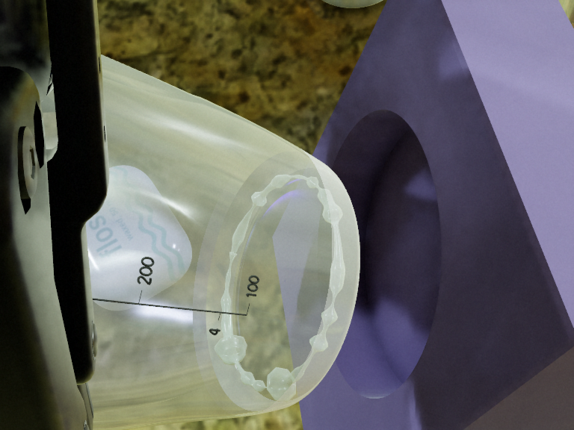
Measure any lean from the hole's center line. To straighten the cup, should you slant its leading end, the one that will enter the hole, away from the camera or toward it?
toward
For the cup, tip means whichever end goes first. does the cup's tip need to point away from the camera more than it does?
no
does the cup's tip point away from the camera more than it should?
yes
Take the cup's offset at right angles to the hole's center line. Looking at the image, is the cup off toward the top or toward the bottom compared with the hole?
It's off toward the bottom of the image.
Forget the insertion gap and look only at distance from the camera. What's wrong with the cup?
Too far from the camera.
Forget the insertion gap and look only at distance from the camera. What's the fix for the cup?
Move it toward the camera.
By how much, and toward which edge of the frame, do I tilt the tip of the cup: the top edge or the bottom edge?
8° toward the top edge
